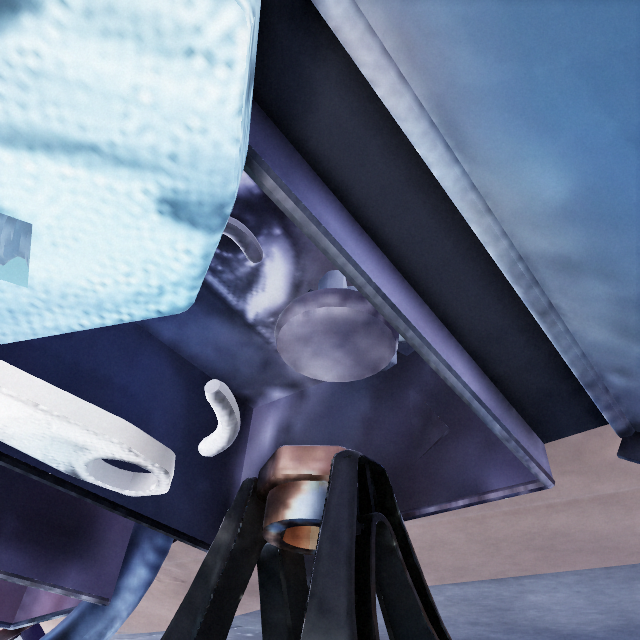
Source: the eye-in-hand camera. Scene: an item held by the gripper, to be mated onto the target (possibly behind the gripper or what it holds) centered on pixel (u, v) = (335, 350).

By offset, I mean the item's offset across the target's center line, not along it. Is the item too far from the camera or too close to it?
Too far from the camera, by 13 mm.
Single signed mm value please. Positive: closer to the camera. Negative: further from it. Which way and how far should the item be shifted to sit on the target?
13
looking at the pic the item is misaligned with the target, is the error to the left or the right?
to the left
